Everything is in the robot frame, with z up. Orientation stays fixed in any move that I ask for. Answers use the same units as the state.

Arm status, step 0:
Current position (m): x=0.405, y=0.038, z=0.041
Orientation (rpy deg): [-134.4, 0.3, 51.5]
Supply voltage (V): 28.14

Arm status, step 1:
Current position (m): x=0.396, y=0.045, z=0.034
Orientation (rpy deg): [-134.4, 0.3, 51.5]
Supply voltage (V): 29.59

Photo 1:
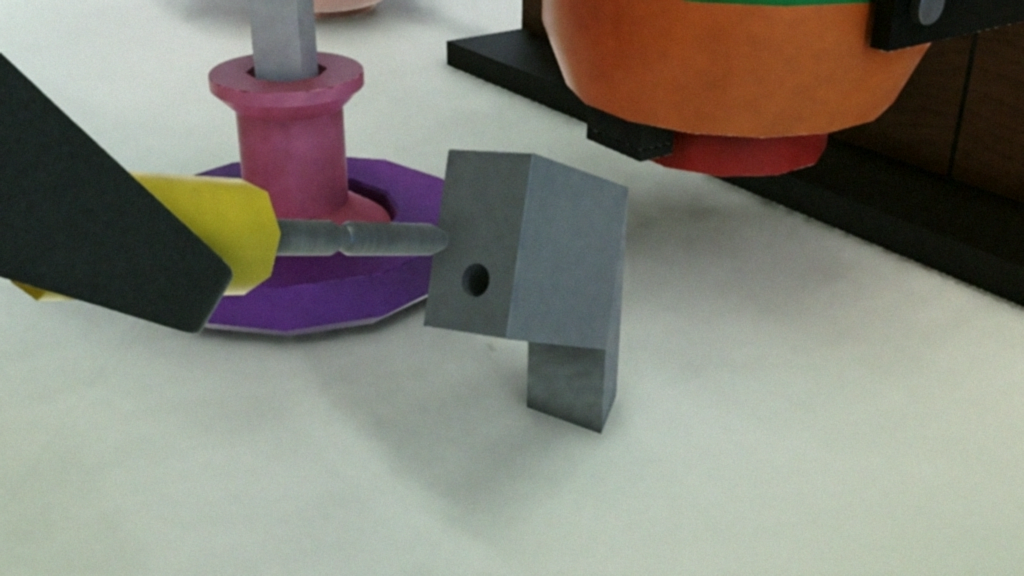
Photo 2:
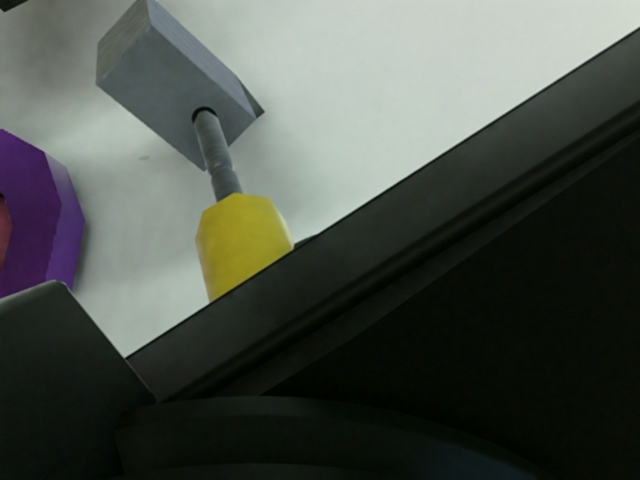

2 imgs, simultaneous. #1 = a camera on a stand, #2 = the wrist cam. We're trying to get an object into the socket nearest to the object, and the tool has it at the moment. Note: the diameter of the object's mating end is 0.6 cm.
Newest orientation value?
[-134.4, 0.3, 51.5]
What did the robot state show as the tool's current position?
x=0.396, y=0.045, z=0.034
